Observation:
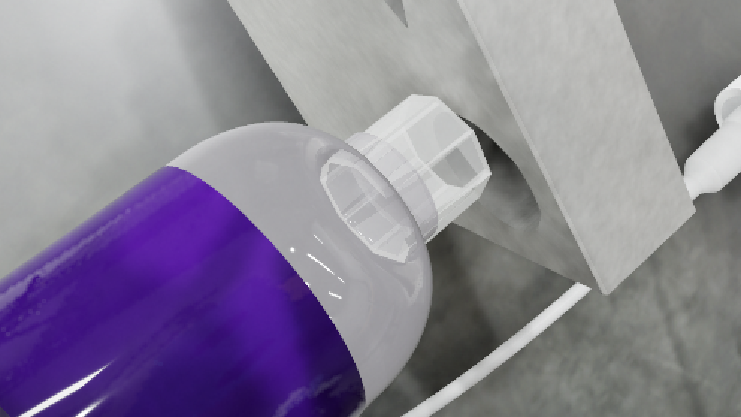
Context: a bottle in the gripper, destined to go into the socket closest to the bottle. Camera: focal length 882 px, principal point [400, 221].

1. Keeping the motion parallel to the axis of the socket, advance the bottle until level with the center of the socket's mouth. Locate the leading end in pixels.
[455, 135]
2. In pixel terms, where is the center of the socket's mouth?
[485, 172]
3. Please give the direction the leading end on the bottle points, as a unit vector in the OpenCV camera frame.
[0.70, -0.58, 0.42]
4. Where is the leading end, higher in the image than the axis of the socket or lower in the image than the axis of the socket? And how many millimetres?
Higher, 8.3 mm
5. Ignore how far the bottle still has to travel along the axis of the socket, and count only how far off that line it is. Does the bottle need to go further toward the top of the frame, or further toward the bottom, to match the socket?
Further toward the bottom
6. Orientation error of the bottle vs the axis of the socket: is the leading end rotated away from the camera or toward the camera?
Away
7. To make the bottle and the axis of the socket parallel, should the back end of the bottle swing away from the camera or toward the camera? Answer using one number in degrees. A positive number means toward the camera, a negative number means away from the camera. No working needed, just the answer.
-11
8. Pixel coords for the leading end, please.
[442, 146]
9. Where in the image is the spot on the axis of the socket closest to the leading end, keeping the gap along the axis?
[473, 183]
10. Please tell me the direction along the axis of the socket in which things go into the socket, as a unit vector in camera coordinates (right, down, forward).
[0.74, -0.63, 0.24]
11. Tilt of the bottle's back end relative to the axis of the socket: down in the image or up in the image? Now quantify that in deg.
0°
